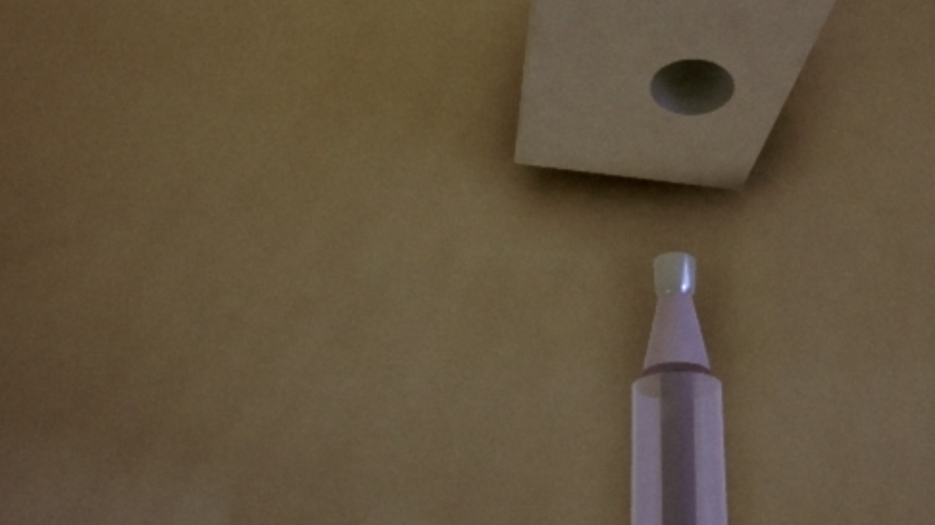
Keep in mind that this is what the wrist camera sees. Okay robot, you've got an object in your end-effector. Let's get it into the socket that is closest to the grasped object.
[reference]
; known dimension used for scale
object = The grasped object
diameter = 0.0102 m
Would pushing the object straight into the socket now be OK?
No. Tilt the object's rear end 3° nearer to the camera, pivoting on its leading end. Shift the object 2.7 mm to the right and 2.8 mm further from the camera. Then slide it straight in.

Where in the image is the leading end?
(674, 261)

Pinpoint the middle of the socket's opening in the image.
(692, 88)

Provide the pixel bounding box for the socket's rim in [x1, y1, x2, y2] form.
[649, 59, 734, 115]

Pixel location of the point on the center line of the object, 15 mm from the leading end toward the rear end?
(676, 377)

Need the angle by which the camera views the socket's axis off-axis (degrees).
49

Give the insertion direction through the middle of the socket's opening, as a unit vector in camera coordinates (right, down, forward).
[-0.02, -0.85, 0.52]

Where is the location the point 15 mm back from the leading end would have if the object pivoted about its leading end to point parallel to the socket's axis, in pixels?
(675, 374)

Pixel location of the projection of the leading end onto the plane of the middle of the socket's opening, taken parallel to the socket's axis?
(672, 75)

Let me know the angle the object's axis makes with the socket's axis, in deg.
3
